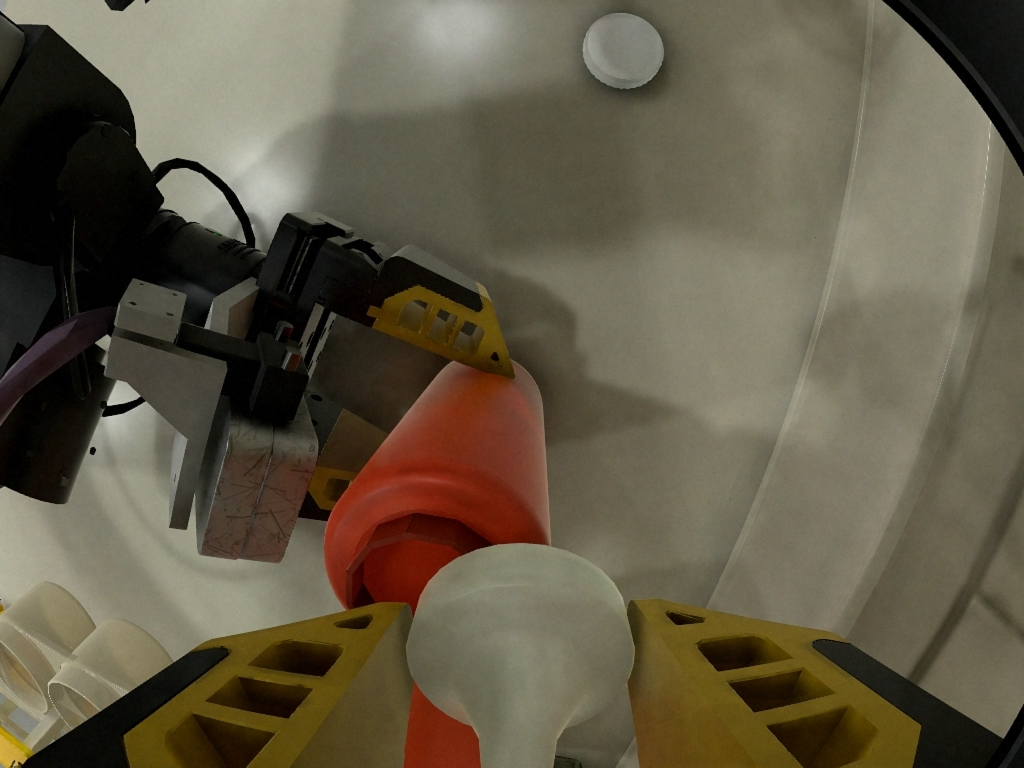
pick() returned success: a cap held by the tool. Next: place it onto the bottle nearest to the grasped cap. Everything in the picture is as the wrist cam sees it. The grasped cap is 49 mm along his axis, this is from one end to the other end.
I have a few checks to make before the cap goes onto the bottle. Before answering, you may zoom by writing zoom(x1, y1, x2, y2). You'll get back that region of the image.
zoom(230, 138, 860, 768)
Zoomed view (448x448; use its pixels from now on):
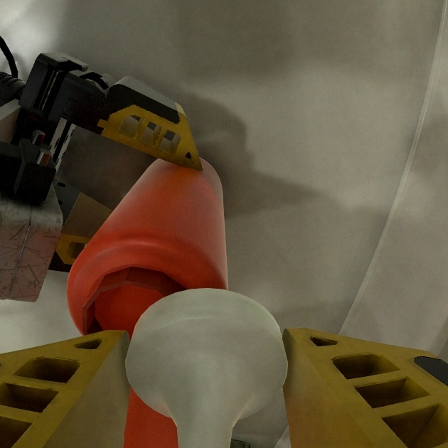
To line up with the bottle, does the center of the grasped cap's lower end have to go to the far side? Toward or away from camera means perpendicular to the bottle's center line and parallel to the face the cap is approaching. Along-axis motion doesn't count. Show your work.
Leading end at (207, 347), bottle at (137, 331)
Gap along the axis ≈ 7.4 mm
Pushed straight on, it lands at (207, 331)
Its miss has a component of 12.3 px to the near side
Scale that way ≈ 2.66 px/mm
Offset = 12.3 / 2.66 = 4.6 mm
So: Yes
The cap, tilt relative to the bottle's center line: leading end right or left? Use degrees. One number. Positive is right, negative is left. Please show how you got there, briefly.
Leading end at (207, 347)
30 mm back along its center line: (204, 435)
If it were straight, that would be at (204, 433)
The difference has a component of 0.9 px right
At about 4.8 px/mm, that's 0.9 / 4.8 = 0.2 mm
Its back end leans asin(0.2 / 30) = 0° that way
So: 0
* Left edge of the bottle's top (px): (80, 319)
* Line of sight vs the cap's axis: 41 deg
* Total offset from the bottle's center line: 20.4 mm
